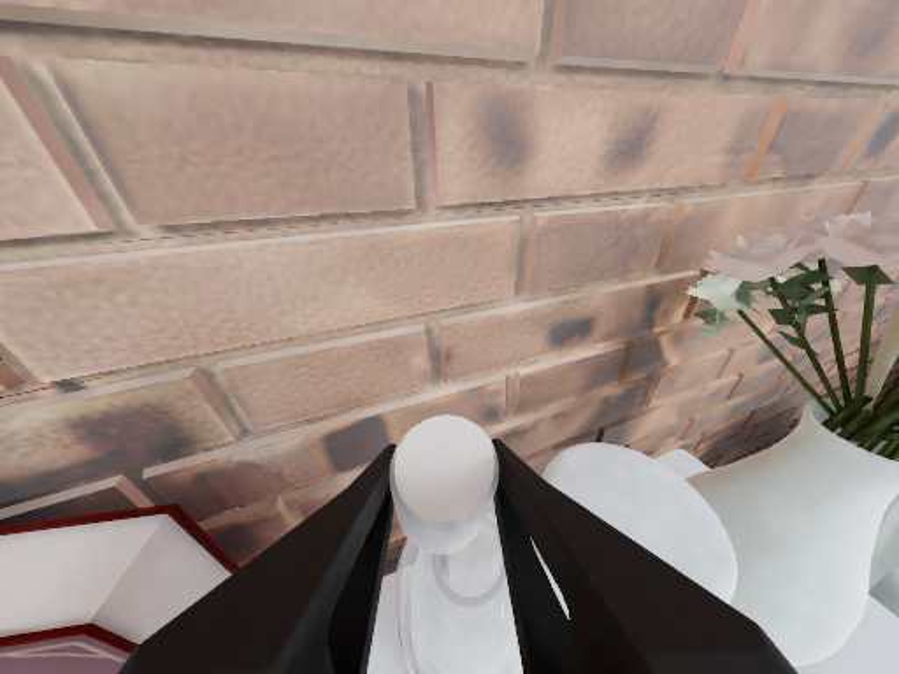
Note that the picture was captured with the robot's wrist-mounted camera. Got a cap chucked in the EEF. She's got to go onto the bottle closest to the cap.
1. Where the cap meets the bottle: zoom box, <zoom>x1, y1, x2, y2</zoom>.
<zoom>320, 370, 570, 620</zoom>
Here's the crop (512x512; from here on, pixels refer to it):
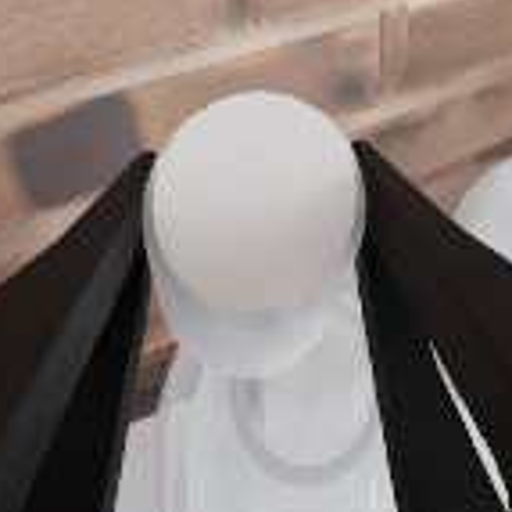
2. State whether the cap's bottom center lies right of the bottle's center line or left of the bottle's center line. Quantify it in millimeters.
10.1 mm left
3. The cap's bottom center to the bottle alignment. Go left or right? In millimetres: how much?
10.1 mm right
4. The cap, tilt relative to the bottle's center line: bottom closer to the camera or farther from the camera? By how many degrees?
11.3° farther
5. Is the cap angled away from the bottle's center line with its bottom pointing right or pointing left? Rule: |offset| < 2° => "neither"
Left
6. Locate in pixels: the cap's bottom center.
[252, 254]
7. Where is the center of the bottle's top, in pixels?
[305, 316]
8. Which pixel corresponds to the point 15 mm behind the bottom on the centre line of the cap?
[253, 224]
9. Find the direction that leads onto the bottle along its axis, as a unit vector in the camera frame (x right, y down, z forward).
[0.04, 0.86, 0.51]
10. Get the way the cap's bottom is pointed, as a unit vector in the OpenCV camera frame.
[-0.03, 0.74, 0.67]
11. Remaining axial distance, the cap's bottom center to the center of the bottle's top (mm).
23.6 mm
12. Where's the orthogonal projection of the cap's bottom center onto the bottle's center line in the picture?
[304, 254]
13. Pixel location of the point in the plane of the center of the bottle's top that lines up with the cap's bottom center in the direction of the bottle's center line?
[257, 317]
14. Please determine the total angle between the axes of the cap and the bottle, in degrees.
11.9
